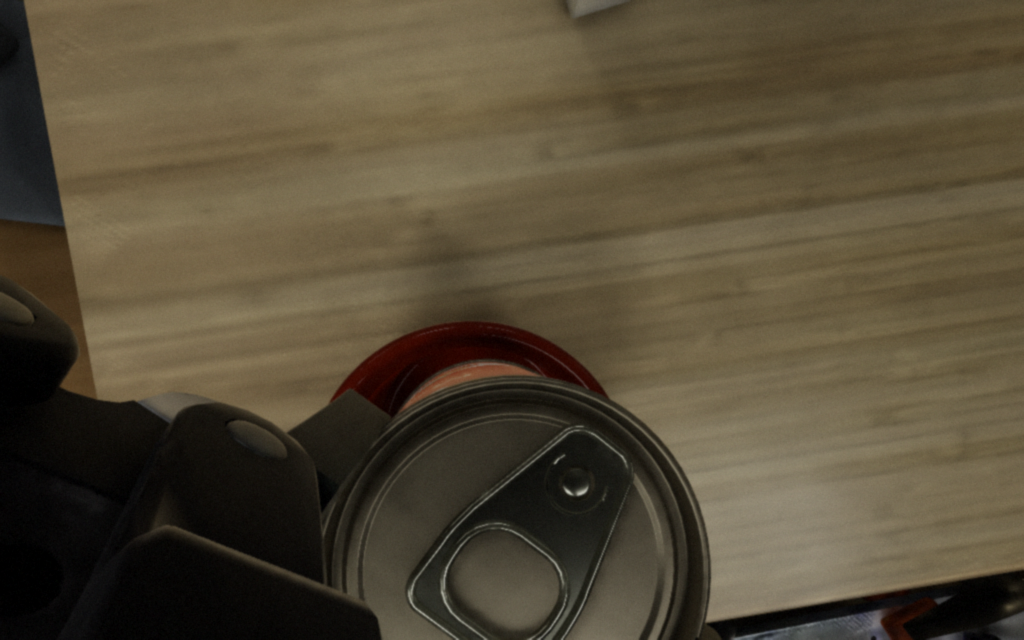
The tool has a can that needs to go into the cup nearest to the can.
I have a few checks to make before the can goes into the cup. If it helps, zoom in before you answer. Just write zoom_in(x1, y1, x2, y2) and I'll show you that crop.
zoom_in(190, 60, 770, 640)
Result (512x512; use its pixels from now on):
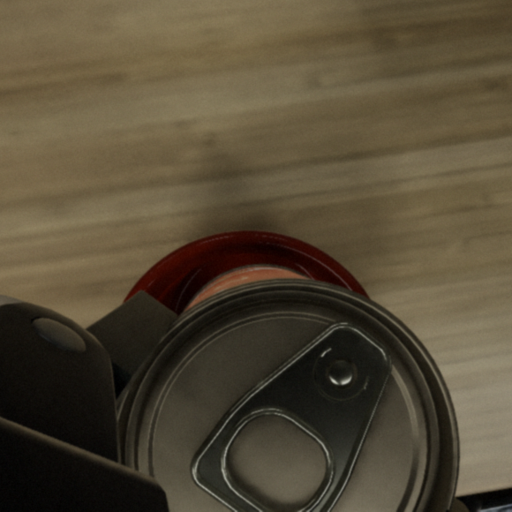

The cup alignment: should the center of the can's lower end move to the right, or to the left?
Left

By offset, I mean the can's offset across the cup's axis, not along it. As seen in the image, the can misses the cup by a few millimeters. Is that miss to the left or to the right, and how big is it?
To the right, 4 mm

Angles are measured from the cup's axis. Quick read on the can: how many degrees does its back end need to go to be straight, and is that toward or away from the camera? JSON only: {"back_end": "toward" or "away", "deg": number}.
{"back_end": "away", "deg": 4.2}

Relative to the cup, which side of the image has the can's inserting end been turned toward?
Left

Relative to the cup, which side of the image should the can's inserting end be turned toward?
Right

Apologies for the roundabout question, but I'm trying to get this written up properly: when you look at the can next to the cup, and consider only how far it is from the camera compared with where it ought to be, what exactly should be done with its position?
Move it farther from the camera

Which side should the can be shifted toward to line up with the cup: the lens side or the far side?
the far side
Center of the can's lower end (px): [261, 352]
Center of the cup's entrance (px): [248, 375]
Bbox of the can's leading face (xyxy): [172, 263, 348, 441]
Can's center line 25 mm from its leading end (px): [266, 369]
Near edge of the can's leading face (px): [265, 263]
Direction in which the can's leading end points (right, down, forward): [-0.09, 0.03, 1.00]
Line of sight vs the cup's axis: 16.8°
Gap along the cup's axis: 8 mm
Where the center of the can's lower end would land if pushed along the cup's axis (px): [261, 345]
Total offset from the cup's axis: 11 mm
